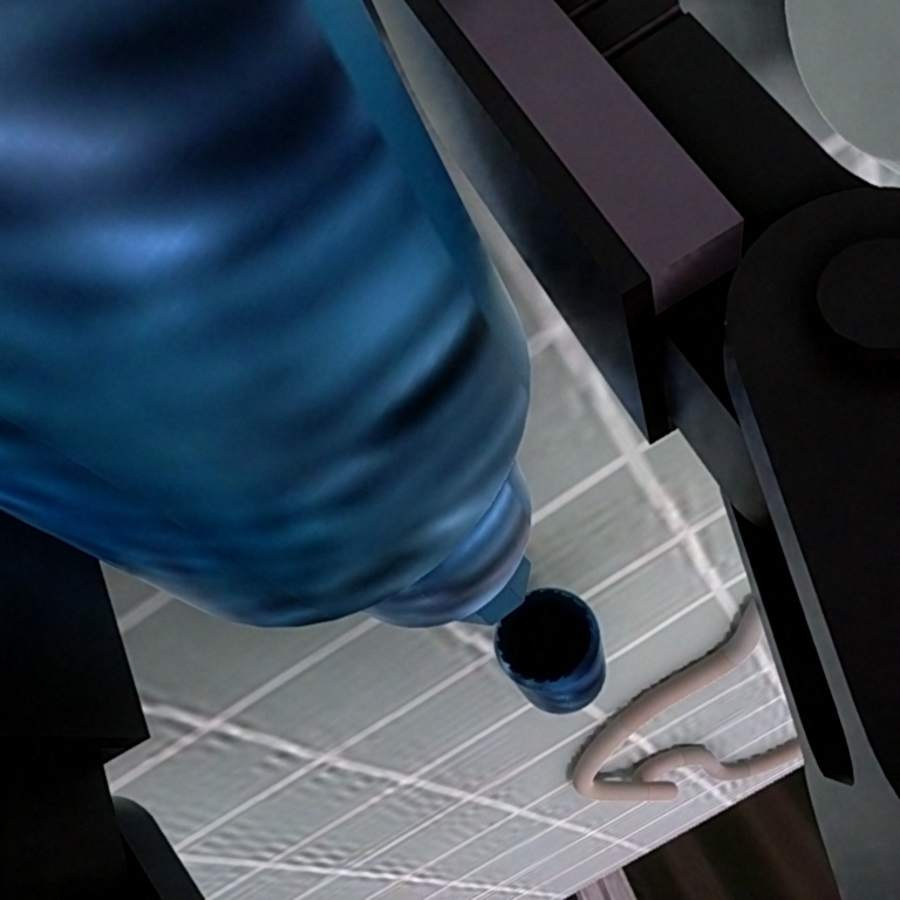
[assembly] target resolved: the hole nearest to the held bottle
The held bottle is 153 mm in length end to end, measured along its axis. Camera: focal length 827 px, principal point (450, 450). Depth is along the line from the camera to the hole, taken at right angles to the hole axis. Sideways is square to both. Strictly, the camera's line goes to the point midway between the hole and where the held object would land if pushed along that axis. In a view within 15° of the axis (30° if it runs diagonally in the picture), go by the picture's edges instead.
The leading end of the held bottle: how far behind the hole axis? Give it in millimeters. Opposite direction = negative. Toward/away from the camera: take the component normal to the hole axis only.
-1.1
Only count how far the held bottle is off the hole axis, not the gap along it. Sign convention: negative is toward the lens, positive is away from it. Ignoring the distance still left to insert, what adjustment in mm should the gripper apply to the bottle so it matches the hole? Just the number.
1.1
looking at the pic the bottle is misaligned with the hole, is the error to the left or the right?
to the left
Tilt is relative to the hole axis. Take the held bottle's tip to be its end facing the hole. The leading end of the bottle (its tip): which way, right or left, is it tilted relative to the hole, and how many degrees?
Right, 6°
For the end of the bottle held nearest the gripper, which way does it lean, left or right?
left
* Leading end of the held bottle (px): (483, 577)
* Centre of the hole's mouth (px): (544, 634)
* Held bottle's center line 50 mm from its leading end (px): (324, 416)
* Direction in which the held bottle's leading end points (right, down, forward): [0.33, 0.44, 0.84]
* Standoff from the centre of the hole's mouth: 30.8 mm
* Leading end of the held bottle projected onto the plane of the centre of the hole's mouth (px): (524, 651)
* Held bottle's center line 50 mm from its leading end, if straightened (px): (363, 360)
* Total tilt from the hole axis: 8°
